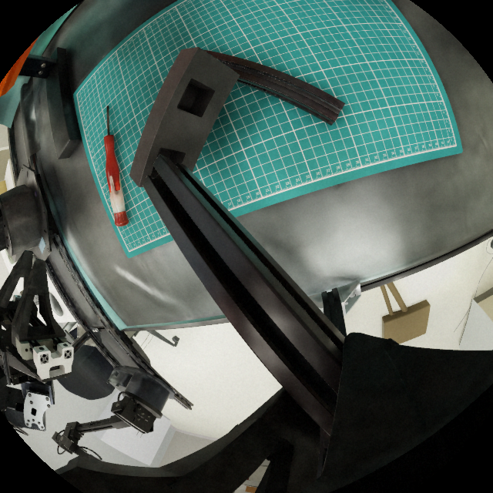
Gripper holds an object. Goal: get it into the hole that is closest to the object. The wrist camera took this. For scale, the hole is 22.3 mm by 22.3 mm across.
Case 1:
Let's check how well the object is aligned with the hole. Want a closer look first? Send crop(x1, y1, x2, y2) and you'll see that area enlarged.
crop(20, 60, 270, 310)
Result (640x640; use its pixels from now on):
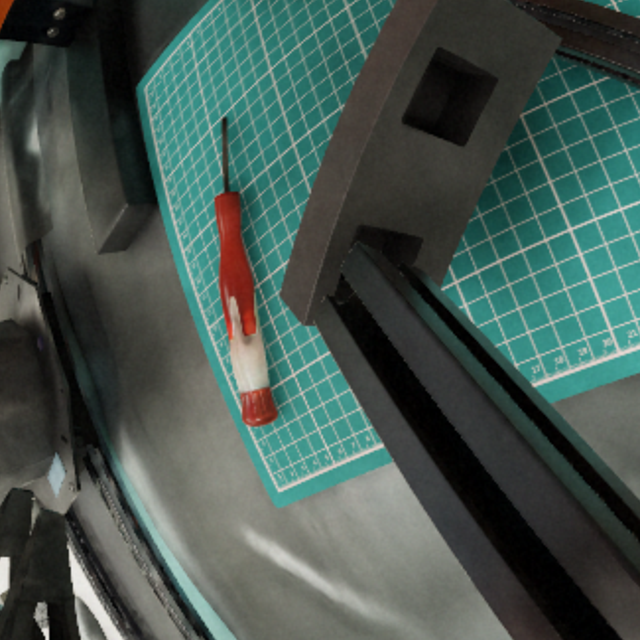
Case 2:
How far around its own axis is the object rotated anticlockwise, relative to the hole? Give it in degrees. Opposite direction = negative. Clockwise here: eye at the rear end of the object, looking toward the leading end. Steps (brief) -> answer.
Across its leading end, its midline runs from (347, 332) to (392, 256)
Matched to the hole, that would run from (354, 333) to (385, 254)
So it's rolled about 10° clockwise
So: -10
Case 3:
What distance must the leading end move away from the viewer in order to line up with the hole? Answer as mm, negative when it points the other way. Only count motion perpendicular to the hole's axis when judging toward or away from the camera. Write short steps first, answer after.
Leading end at (369, 294), hole at (378, 267)
Gap along the axis ≈ 26.8 mm
Pushed straight in, it lands at (326, 256)
Its miss has a component of 47.9 px toward the viewer
Scale that way ≈ 3.0 px/mm
Offset = 47.9 / 3.0 = 16.0 mm
So: +16.0
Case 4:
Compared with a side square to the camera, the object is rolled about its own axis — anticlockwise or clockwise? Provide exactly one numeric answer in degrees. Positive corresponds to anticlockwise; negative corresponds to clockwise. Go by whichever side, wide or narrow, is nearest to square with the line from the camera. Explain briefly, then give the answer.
Across its leading end, its midline runs from (347, 332) to (392, 256)
Square to the camera, that would run from (333, 323) to (405, 267)
So it's rolled about 27° anticlockwise
So: +27
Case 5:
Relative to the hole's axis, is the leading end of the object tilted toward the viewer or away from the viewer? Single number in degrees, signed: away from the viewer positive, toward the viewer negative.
+1
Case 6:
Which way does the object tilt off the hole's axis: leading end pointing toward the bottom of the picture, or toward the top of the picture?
Up
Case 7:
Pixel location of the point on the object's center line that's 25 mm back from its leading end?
(414, 355)
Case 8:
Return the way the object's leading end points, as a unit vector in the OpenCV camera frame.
[-0.60, -0.68, 0.41]
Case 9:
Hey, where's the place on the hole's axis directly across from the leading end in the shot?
(427, 306)
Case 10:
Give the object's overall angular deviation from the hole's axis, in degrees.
6
